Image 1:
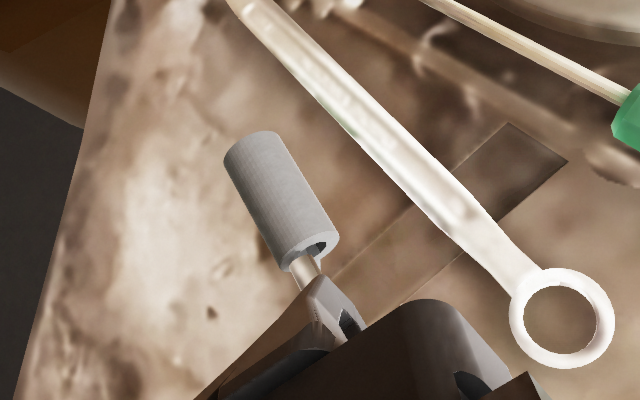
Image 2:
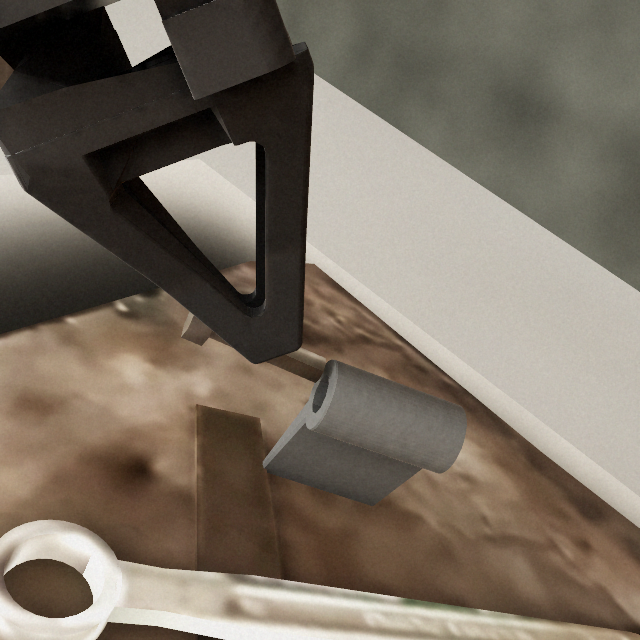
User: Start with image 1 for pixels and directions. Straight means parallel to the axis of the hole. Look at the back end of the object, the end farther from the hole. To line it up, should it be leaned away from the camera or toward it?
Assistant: Away
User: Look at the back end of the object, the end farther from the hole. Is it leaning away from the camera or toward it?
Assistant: Toward it
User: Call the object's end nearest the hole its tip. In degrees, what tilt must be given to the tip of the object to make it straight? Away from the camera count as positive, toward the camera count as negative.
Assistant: -4°
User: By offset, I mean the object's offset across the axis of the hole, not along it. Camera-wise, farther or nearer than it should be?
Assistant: Nearer
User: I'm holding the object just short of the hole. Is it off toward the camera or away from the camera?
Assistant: It's off toward the camera.
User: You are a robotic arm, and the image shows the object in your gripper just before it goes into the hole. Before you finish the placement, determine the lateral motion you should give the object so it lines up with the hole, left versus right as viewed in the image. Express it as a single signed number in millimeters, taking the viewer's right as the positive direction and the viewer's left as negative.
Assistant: +4 mm
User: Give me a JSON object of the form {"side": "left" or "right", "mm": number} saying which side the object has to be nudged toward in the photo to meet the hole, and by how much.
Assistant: {"side": "right", "mm": 4}
